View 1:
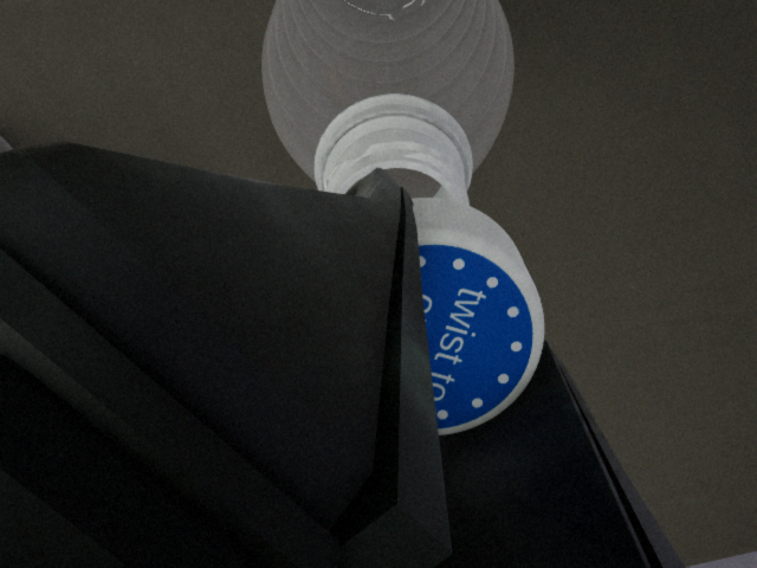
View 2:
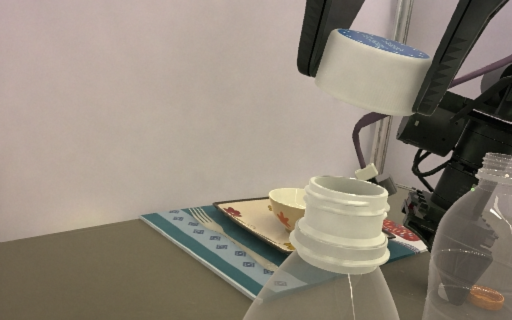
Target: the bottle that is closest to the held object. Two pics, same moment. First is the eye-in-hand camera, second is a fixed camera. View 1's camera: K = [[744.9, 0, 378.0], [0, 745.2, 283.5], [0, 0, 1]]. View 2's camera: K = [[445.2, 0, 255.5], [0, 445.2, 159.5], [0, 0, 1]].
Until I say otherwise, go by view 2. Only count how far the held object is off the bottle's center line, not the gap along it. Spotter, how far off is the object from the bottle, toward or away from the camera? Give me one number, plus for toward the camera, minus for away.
+5.5 mm
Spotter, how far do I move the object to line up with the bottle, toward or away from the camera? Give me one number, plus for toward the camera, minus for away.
-5.5 mm
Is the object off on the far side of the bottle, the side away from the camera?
No
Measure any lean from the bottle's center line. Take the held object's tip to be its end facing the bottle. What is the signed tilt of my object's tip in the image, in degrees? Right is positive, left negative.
-10°
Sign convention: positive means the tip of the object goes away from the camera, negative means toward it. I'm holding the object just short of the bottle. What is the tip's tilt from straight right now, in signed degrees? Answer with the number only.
12
